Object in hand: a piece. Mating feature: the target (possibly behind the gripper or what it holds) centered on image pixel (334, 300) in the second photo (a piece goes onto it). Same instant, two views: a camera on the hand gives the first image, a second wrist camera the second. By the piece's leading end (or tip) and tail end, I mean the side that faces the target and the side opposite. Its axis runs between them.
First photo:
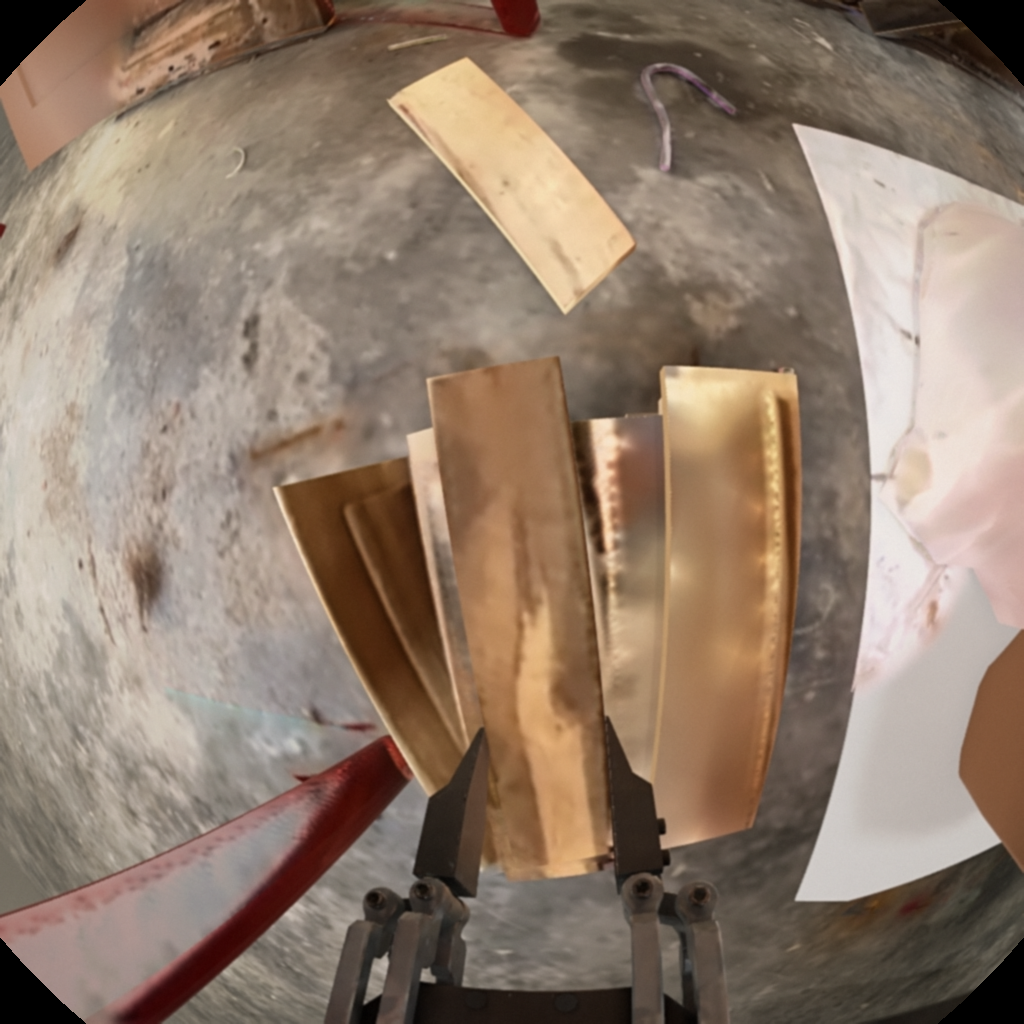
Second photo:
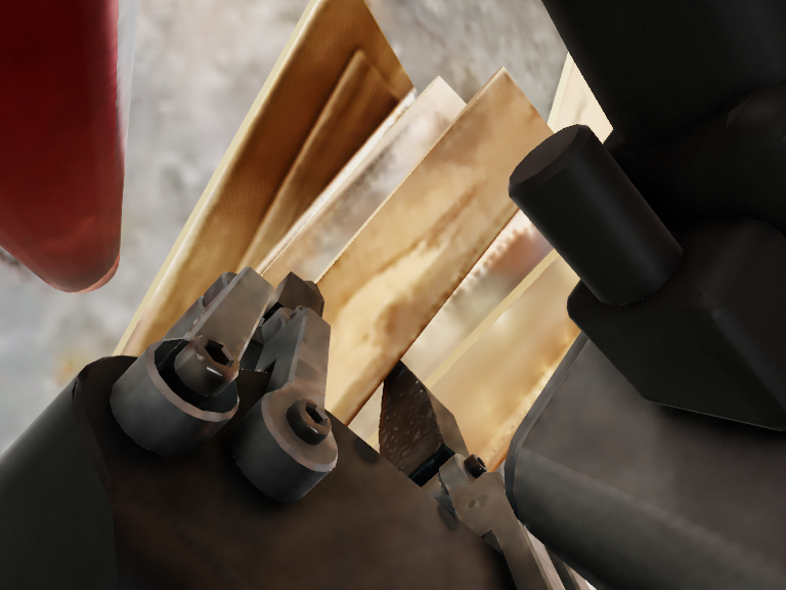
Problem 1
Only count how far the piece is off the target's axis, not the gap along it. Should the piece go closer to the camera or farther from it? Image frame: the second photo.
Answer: Closer
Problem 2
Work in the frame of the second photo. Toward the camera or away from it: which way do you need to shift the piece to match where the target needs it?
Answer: Toward
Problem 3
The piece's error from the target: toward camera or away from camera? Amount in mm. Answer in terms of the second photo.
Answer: Away from camera, 22.5 mm.
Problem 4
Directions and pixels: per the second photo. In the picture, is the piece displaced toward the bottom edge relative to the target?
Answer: No
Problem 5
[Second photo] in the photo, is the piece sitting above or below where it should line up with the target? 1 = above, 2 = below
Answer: 1
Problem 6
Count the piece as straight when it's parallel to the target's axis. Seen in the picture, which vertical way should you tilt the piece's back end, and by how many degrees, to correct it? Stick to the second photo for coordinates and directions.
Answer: Down, 2°
